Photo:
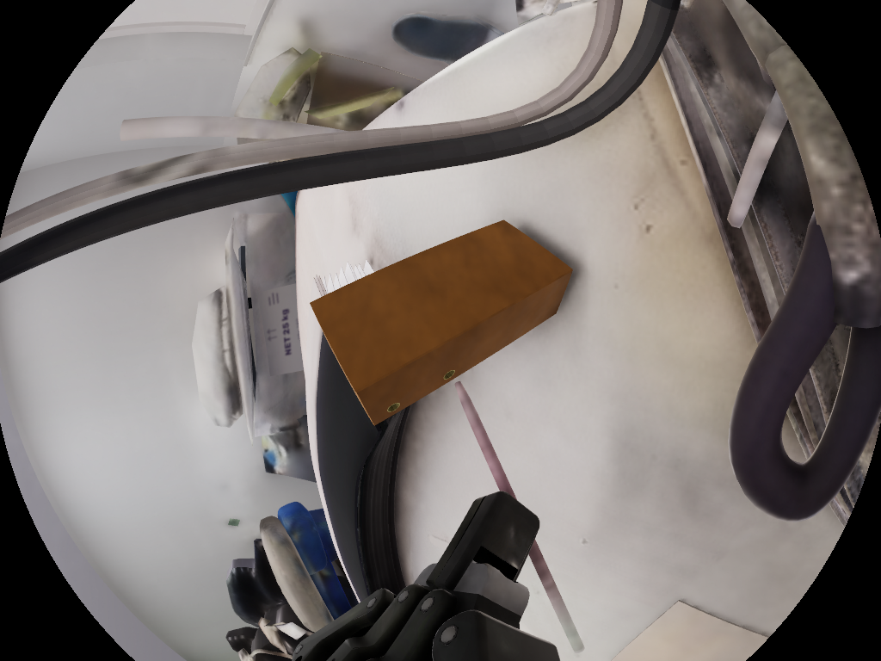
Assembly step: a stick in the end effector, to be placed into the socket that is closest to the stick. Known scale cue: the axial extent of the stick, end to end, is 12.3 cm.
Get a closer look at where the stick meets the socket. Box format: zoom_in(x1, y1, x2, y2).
zoom_in(430, 350, 540, 460)
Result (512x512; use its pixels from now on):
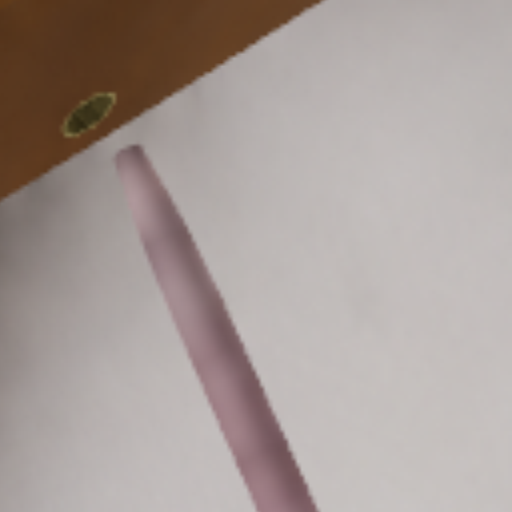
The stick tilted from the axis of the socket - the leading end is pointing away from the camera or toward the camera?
Toward
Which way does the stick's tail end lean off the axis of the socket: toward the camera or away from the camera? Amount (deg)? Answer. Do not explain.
Away, 3°
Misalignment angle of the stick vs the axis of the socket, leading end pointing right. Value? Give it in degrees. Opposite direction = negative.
14
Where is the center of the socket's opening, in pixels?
(88, 114)
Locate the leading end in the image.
(127, 151)
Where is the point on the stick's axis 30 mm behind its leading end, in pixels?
(274, 482)
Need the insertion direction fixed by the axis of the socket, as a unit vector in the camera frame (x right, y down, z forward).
[-0.56, -0.65, 0.51]
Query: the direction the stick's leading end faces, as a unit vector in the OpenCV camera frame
[-0.37, -0.81, 0.46]
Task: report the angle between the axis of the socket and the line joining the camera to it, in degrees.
66°
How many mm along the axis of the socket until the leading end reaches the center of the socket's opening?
5.0 mm
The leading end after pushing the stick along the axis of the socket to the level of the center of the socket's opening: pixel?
(93, 109)
